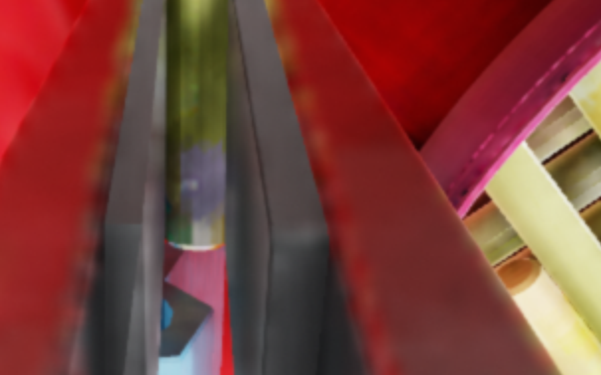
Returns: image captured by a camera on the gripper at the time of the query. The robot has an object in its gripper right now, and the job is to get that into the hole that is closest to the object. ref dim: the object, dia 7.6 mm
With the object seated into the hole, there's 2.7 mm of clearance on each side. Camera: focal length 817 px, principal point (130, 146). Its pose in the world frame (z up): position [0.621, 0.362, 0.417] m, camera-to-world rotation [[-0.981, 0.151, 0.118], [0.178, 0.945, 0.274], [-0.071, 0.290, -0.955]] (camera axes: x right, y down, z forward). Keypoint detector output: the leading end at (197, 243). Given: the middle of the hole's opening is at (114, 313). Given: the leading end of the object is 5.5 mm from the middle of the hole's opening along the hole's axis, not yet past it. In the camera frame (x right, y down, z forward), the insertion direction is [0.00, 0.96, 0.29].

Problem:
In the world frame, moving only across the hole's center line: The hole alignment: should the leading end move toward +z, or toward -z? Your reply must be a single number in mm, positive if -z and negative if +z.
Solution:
-6.9
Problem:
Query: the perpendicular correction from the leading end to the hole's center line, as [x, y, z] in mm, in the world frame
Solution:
[8.8, -1.6, 6.9]
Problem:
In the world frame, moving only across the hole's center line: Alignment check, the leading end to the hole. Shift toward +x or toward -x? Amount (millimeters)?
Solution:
+x, 8.8 mm
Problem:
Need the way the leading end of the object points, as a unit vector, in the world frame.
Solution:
[0.16, 0.97, 0.16]
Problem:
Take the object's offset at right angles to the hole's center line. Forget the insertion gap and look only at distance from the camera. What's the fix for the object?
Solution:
Move it toward the camera.
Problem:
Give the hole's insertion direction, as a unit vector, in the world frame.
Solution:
[0.18, 0.98, 0.00]
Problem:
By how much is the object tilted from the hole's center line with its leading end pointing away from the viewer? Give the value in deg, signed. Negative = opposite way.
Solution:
-9
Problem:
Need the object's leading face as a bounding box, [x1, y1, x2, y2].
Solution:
[164, 235, 229, 252]
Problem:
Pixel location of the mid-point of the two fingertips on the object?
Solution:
(197, 90)
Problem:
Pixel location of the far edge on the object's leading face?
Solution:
(195, 235)
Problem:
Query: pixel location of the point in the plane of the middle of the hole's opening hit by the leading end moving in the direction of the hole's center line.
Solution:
(195, 287)
